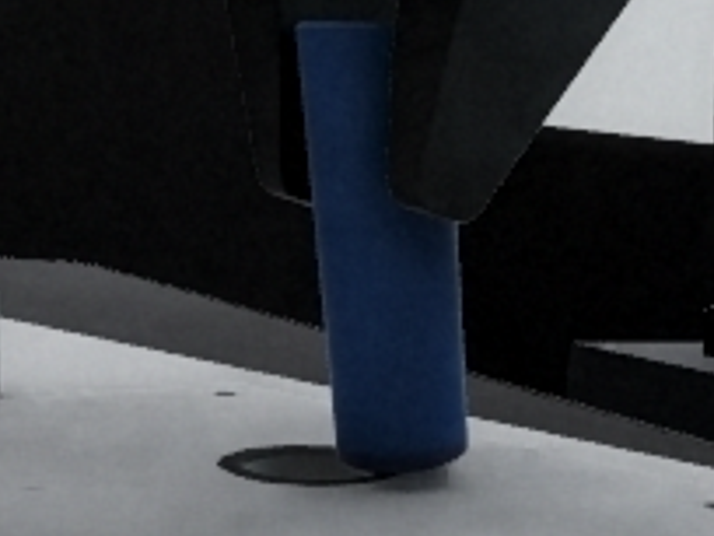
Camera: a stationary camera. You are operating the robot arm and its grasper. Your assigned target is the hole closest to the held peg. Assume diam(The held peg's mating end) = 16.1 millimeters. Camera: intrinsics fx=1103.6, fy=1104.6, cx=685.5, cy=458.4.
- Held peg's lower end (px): (403, 452)
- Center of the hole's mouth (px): (313, 463)
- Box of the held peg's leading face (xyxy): [337, 431, 468, 475]
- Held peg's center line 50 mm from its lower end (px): (370, 24)
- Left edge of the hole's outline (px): (239, 460)
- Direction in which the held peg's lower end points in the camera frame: [-0.02, 0.94, 0.35]
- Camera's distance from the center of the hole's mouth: 14.5 cm
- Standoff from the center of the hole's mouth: 2 mm
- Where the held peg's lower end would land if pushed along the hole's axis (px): (403, 469)
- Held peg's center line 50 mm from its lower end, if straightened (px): (424, 33)
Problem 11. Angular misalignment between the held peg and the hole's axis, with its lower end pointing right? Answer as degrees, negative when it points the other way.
7
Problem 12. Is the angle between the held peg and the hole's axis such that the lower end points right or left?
Right
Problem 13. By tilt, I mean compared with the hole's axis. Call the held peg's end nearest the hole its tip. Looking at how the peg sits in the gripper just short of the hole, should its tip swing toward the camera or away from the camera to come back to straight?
Its tip should swing 7° toward the camera.
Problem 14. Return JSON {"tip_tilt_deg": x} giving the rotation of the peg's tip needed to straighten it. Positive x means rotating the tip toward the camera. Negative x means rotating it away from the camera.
{"tip_tilt_deg": 7}
